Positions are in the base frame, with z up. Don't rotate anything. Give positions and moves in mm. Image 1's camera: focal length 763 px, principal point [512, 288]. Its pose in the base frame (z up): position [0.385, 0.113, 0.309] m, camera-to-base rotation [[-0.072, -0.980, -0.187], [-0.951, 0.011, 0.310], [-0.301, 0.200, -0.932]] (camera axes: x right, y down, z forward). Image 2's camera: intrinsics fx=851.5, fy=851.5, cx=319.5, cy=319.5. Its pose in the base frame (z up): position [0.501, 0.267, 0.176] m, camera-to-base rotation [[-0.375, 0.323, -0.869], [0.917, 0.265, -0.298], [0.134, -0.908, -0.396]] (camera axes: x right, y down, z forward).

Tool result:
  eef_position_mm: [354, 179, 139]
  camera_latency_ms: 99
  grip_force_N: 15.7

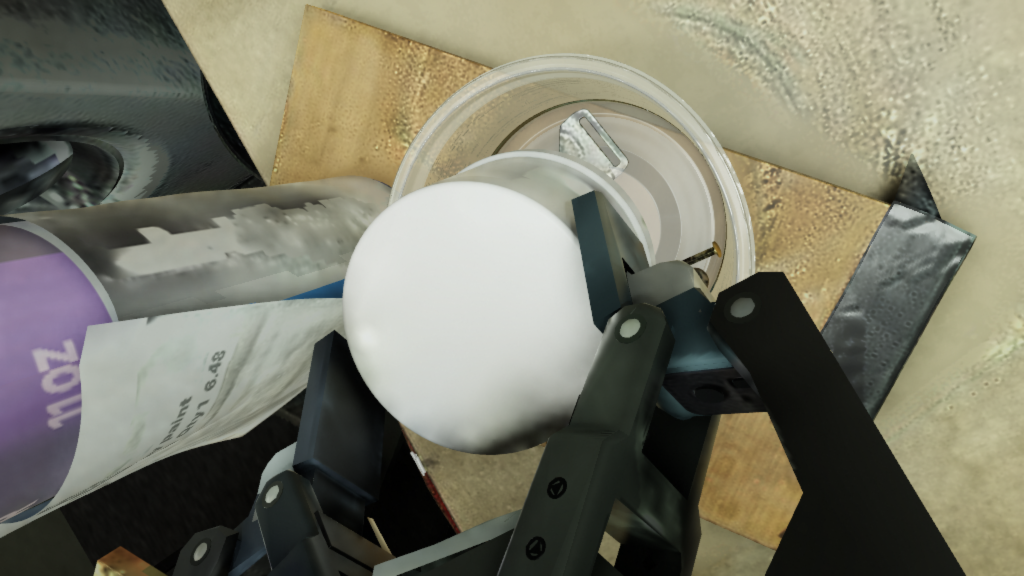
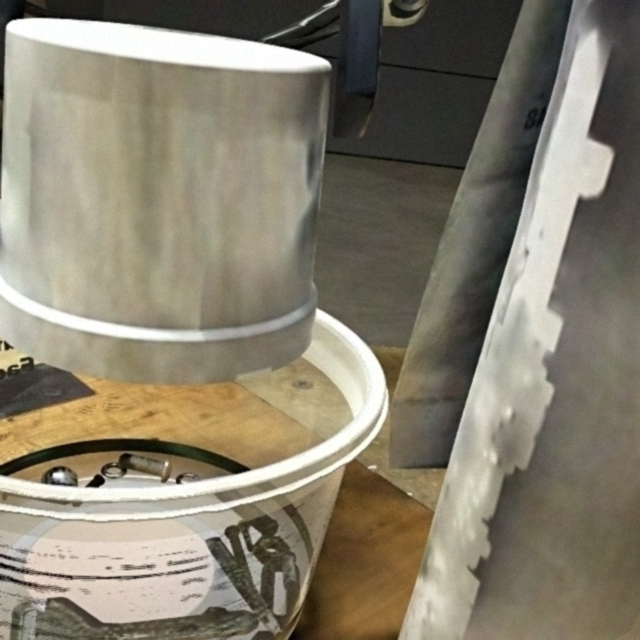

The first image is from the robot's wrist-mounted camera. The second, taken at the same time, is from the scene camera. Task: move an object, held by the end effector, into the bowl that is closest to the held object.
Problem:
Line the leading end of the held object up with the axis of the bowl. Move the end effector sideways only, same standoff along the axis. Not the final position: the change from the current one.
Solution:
[3, -4, 0]
